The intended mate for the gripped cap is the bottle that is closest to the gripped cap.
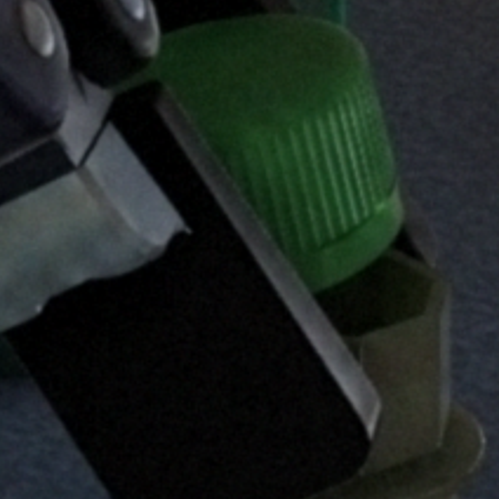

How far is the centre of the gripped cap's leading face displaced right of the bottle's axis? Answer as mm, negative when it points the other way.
-6.4
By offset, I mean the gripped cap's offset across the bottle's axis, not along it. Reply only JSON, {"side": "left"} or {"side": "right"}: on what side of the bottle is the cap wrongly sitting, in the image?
{"side": "left"}
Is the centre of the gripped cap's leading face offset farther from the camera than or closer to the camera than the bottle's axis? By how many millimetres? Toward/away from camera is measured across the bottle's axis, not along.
Farther, 1.9 mm
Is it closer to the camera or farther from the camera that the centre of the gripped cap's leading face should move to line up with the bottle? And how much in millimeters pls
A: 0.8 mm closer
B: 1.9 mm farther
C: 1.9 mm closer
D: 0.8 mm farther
C
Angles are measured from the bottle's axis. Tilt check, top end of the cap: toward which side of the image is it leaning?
Left
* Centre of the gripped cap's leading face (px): (250, 245)
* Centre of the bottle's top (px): (328, 292)
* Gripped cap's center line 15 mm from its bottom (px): (210, 84)
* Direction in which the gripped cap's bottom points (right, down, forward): [0.23, 0.88, 0.43]
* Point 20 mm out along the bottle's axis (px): (327, 69)
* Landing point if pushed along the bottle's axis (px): (250, 283)
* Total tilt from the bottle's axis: 12.1°
